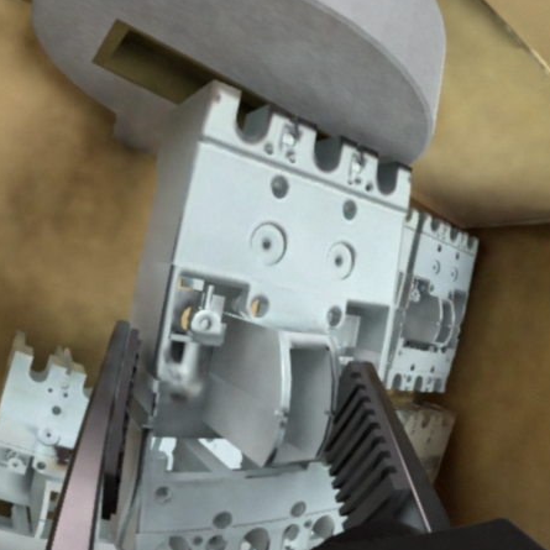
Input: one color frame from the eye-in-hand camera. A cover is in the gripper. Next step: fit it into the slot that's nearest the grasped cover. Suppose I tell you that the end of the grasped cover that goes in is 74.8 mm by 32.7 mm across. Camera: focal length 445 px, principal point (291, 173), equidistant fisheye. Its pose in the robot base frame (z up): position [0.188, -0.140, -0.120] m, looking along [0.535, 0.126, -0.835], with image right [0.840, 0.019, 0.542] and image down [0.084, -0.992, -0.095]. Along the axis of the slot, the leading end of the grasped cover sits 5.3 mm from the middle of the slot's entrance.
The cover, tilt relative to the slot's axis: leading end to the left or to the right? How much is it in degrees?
Left, 6 degrees

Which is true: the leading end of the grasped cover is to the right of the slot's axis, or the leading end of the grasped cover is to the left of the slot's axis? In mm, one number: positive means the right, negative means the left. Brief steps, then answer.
Leading end at (296, 139), slot at (219, 103)
Gap along the axis ≈ 5.3 mm
Pushed straight in, it lands at (300, 125)
Its miss has a component of 84.0 px to the right
Scale that way ≈ 3.09 px/mm
Offset = 84.0 / 3.09 = 27.2 mm
Answer: +27.2

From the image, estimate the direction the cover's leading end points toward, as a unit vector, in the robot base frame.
[0.20, 0.98, -0.04]

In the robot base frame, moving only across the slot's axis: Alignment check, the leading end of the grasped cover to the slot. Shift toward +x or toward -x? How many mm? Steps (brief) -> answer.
Move to the right ≈ -27.1 mm, along [0.88, -0.27, 0.39]
Move away from the viewer ≈ 3.8 mm, along [0.37, -0.12, -0.92]
x: -27.1 × 0.88 + 3.8 × 0.37 = -22.4 mm
Answer: -x, 22.4 mm

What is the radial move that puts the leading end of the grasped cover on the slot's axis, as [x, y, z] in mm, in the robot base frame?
[-22.4, 6.9, -14.1]

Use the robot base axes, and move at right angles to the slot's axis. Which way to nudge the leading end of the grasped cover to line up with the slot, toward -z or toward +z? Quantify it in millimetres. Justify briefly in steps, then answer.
Move to the right ≈ -27.1 mm, along [0.88, -0.27, 0.39]
Move away from the viewer ≈ 3.8 mm, along [0.37, -0.12, -0.92]
z: -27.1 × 0.39 + 3.8 × -0.92 = -14.1 mm
Answer: -z, 14.1 mm

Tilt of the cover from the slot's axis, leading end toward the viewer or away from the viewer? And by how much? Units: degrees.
0 degrees

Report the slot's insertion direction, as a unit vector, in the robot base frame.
[0.30, 0.96, 0.00]

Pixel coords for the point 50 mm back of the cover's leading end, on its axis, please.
(267, 298)

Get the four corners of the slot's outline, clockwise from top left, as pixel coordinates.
(129, 28), (339, 143), (282, 155), (104, 66)

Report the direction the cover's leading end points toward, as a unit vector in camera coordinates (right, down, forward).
[0.17, -0.95, 0.26]

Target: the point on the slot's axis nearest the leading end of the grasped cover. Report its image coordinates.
(214, 117)

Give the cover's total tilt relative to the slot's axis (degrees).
6 degrees
